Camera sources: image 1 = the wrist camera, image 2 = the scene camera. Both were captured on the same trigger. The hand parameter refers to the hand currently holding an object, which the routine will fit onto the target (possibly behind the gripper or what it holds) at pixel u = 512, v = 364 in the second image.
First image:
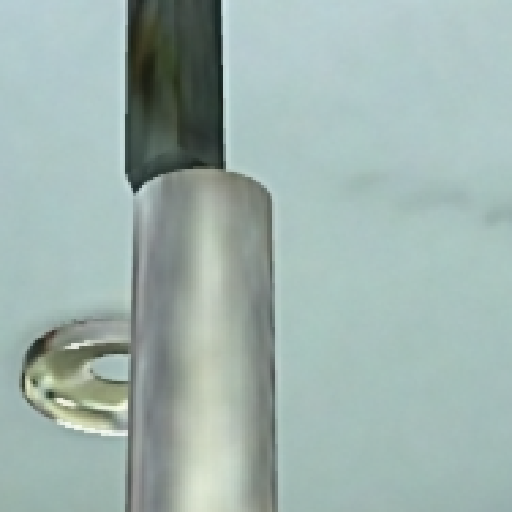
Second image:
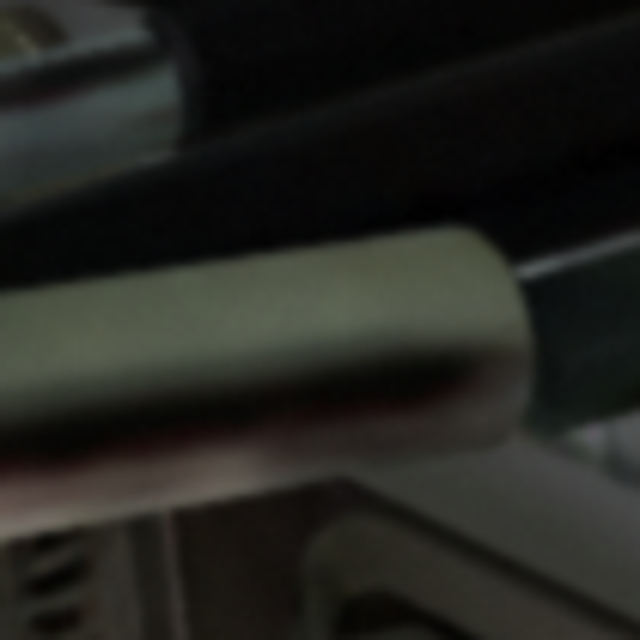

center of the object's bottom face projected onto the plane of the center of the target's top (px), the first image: (203,195)
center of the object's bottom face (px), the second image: (465,338)
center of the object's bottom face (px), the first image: (203,203)

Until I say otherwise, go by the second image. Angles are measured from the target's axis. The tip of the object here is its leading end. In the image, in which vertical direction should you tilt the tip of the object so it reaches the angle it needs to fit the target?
Up

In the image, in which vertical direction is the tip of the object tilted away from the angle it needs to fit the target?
Down
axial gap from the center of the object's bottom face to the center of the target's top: 1 mm
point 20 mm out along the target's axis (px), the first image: (168,383)
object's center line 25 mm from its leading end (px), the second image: (51,408)
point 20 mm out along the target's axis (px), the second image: (191,459)

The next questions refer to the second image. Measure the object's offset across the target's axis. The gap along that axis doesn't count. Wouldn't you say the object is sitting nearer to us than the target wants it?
No

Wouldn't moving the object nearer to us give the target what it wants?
Yes
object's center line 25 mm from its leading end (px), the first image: (201,468)
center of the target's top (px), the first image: (174,184)
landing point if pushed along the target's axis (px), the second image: (479,334)
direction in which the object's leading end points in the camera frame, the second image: [0.92, -0.14, 0.36]

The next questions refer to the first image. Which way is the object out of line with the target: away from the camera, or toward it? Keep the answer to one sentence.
It is out of line away from the camera.
